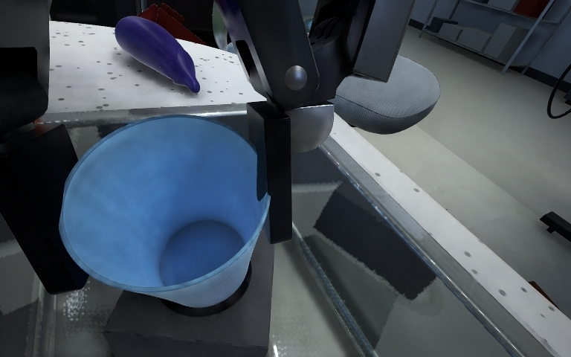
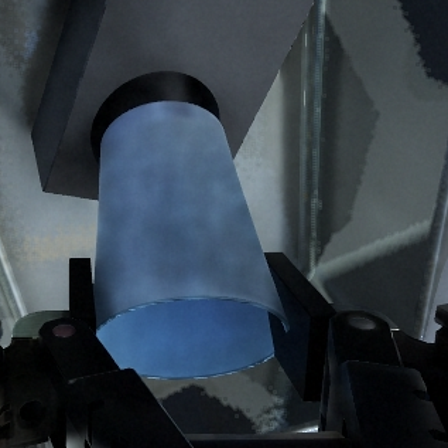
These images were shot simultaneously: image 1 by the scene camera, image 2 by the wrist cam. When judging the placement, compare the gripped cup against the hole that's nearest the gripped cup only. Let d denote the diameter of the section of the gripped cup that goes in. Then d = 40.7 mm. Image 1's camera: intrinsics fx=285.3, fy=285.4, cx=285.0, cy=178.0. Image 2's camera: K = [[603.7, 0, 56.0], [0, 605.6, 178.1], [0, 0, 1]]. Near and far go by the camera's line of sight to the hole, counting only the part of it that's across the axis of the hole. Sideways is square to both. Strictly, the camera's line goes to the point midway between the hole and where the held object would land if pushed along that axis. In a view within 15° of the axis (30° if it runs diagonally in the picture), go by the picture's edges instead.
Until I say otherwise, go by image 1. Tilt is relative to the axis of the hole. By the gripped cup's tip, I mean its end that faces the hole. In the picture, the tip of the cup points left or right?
right
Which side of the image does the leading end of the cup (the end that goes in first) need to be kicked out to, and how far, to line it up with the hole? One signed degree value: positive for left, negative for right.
7°
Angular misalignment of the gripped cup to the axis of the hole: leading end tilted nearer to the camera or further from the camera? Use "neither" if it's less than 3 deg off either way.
further
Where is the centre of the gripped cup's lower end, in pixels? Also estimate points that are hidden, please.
(204, 260)
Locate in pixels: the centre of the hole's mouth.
(204, 269)
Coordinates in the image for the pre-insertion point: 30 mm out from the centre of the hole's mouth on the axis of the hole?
(205, 227)
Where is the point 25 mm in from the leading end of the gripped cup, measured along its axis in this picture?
(196, 242)
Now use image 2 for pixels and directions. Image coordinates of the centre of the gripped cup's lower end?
(161, 143)
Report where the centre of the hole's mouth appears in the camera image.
(155, 132)
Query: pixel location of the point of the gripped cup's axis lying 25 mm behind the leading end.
(170, 207)
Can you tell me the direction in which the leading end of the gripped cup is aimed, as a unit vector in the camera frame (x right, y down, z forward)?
[0.01, -0.78, 0.63]
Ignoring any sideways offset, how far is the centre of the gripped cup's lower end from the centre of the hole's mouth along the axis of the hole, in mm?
7.0 mm
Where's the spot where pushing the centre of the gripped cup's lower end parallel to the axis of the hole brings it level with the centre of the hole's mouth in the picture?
(155, 132)
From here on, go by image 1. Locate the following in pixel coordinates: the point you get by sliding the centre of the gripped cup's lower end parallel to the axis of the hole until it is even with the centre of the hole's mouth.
(204, 269)
